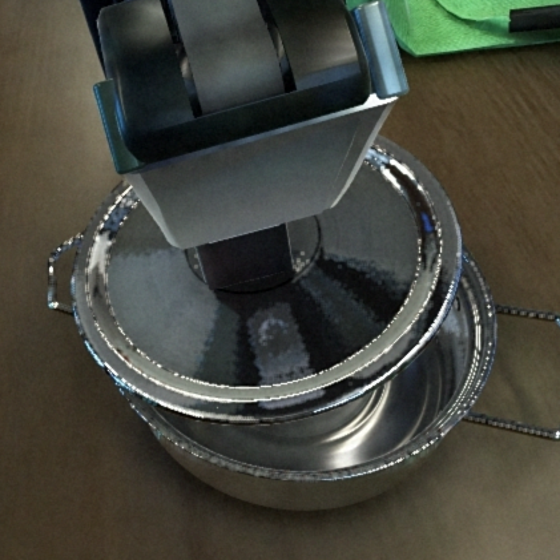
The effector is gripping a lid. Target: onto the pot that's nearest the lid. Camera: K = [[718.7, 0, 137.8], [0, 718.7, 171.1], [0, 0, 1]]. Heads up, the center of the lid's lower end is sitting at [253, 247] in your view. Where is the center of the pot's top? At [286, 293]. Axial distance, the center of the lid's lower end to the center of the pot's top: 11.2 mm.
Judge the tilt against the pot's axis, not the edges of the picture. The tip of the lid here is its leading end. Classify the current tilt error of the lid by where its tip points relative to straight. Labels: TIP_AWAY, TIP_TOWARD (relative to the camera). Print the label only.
TIP_AWAY
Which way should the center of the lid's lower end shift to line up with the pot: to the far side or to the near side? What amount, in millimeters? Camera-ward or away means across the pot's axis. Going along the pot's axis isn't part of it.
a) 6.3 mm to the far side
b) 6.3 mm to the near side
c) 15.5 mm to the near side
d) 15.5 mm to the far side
b
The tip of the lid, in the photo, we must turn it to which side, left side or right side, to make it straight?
left
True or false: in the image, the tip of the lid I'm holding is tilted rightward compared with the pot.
True
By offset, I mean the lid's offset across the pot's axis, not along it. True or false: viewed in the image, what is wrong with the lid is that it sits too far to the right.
False
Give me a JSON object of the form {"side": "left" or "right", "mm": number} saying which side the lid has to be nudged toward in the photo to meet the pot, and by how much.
{"side": "right", "mm": 7.8}
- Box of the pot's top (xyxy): [97, 168, 494, 480]
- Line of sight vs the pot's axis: 39°
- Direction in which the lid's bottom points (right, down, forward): [0.28, 0.71, 0.65]
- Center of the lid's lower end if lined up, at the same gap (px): [285, 265]
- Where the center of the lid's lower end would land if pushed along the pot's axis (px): [255, 275]
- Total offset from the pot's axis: 10.0 mm
